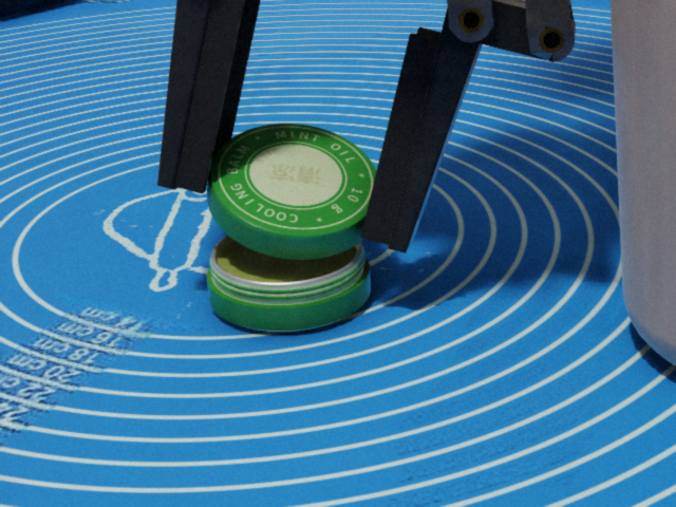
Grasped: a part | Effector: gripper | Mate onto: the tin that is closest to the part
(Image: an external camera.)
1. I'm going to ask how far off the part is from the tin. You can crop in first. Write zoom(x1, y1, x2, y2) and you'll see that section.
zoom(130, 90, 430, 390)
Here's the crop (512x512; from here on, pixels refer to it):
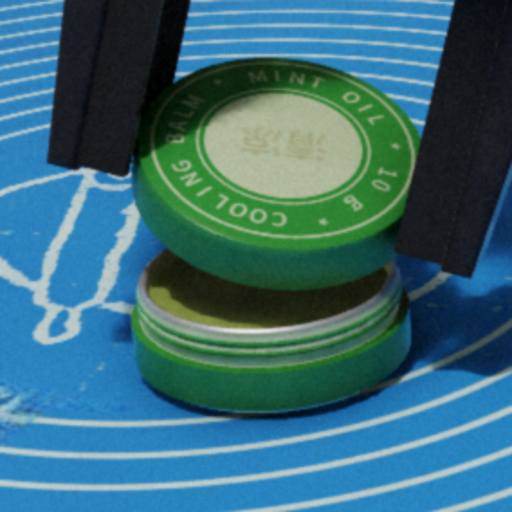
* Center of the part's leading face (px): [278, 187]
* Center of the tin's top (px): [267, 272]
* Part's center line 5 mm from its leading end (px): [281, 163]
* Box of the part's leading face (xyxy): [132, 92, 423, 290]
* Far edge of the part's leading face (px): [278, 92]
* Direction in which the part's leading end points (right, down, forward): [-0.12, 0.71, 0.69]
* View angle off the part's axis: 48 degrees
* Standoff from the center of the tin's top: 11.0 mm
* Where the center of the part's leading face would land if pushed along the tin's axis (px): [282, 250]
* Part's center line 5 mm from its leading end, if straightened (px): [276, 158]

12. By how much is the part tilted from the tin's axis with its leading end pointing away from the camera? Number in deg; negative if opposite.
19

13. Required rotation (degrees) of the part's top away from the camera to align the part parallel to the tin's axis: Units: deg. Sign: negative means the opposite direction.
19

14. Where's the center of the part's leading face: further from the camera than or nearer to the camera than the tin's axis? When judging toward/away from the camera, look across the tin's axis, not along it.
Further

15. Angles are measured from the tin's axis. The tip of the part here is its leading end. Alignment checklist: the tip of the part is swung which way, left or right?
left

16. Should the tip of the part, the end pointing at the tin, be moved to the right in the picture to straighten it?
Yes
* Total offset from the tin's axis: 8.3 mm
